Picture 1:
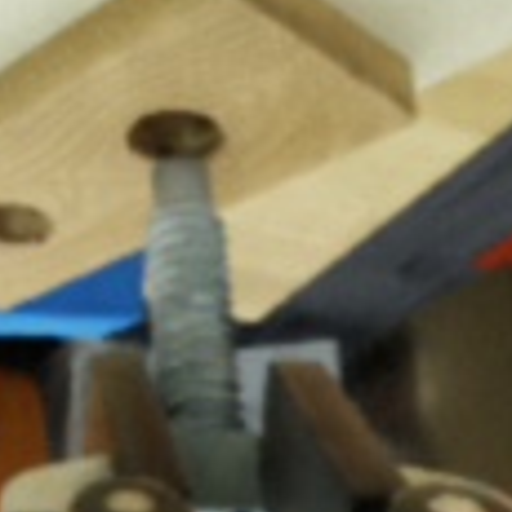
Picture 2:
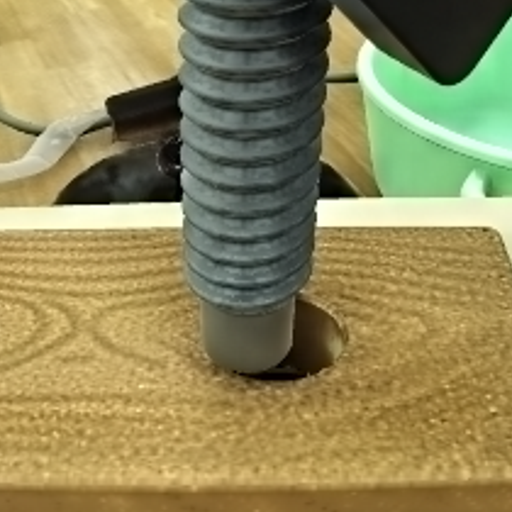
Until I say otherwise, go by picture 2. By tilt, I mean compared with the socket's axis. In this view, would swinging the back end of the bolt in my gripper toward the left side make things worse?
No
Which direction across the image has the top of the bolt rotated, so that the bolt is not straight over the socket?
Right
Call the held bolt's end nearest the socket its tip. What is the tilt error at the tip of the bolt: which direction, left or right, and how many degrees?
Left, 2°
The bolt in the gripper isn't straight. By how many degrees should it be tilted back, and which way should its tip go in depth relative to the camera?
5°, tip toward the camera
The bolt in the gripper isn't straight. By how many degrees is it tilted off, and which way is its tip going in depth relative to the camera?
5°, tip away from the camera
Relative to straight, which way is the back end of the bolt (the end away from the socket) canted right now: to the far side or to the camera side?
Camera side
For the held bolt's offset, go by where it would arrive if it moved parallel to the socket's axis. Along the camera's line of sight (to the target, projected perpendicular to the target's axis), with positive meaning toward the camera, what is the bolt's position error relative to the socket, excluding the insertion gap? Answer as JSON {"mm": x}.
{"mm": 4.0}
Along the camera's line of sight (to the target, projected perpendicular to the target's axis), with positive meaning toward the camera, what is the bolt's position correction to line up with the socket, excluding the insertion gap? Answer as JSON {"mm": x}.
{"mm": -4.0}
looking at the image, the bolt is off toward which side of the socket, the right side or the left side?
the left side
